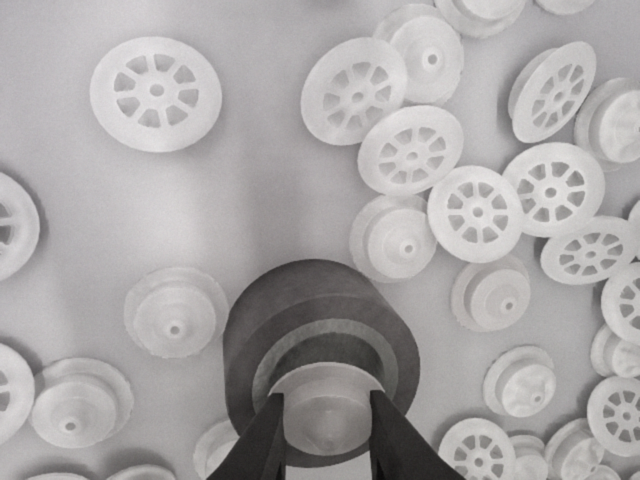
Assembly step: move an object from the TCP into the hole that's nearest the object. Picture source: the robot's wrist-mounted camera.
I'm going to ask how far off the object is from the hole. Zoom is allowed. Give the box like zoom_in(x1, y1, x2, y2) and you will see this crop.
zoom_in(200, 240, 440, 480)
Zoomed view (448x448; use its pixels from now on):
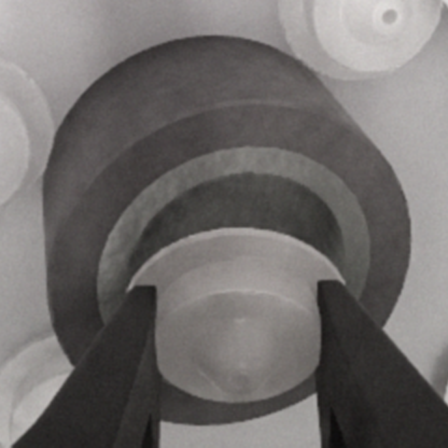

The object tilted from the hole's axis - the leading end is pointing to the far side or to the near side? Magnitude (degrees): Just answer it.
10° to the near side

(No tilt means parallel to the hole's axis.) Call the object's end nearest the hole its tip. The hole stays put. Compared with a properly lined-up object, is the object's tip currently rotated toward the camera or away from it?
The tip is rotated 10° toward the camera.

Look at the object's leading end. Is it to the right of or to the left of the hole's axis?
left

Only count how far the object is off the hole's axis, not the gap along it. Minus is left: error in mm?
-2 mm

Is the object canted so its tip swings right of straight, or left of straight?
Right

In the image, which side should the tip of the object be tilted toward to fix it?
Left

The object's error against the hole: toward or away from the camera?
Toward

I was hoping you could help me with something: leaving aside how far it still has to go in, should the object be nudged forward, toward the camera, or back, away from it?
back

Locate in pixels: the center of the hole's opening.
(238, 273)

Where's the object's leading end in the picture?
(236, 301)

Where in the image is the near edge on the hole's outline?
(202, 182)

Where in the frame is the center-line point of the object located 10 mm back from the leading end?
(239, 370)

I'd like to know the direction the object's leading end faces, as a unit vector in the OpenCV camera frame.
[-0.02, -0.52, 0.85]

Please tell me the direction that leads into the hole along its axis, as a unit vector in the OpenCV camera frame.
[-0.22, -0.29, 0.93]

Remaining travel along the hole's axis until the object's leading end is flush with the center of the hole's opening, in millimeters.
8 mm

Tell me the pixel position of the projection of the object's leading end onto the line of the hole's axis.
(252, 309)

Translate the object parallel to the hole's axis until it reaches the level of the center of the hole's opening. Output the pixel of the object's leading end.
(222, 266)

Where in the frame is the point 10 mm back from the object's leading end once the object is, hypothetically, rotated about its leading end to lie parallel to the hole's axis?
(255, 353)
